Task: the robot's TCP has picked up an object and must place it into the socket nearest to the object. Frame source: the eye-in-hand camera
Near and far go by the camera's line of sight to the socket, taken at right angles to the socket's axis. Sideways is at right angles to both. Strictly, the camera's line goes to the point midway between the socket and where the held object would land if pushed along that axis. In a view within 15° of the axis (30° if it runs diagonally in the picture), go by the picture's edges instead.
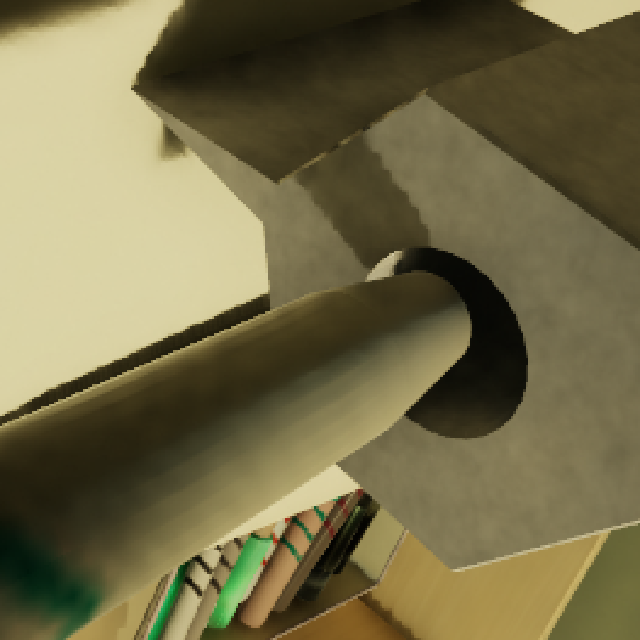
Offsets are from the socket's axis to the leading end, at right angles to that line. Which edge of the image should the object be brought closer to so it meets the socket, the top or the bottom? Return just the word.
bottom
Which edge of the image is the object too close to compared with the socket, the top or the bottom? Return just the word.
top
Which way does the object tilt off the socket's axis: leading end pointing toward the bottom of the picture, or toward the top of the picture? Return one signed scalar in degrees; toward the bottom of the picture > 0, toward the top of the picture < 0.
+1
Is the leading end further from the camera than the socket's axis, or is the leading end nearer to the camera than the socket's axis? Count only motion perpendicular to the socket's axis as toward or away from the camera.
nearer
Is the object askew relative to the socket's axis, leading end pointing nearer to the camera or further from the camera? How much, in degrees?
nearer, 1°
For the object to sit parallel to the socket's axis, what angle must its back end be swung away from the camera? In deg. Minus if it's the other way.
-1
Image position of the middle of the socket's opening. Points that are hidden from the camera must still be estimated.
(438, 343)
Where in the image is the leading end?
(431, 317)
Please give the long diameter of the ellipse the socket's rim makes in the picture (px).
205 px
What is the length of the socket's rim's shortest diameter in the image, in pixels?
153 px
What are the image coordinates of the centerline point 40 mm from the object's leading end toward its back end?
(82, 503)
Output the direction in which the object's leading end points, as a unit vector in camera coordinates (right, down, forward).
[0.70, -0.26, 0.66]
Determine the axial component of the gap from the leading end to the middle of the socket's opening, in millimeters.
2 mm
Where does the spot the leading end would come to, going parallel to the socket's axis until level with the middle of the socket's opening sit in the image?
(443, 310)
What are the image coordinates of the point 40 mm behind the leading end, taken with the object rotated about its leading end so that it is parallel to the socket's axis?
(89, 505)
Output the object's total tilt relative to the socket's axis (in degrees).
1°
